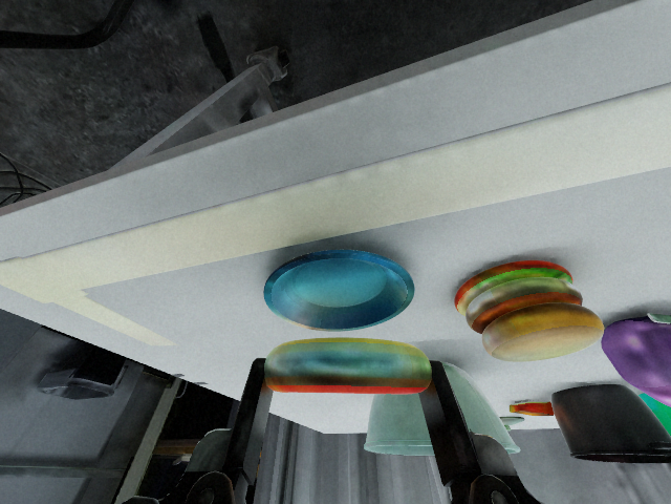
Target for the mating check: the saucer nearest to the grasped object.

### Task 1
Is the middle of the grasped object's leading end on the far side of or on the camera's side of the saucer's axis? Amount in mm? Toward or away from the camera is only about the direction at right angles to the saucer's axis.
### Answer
22.4 mm to the camera's side
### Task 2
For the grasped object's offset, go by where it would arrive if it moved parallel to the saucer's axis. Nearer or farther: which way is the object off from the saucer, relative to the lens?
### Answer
Nearer
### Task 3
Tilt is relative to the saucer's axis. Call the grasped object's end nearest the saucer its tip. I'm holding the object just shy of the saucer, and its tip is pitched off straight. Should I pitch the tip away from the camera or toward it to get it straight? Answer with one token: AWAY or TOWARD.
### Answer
AWAY
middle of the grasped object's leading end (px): (346, 346)
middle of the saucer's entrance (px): (338, 299)
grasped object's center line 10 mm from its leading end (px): (346, 369)
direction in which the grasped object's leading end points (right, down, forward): [0.02, -0.87, 0.48]
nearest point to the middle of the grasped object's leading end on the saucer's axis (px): (338, 362)
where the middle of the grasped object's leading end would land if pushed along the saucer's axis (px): (345, 280)
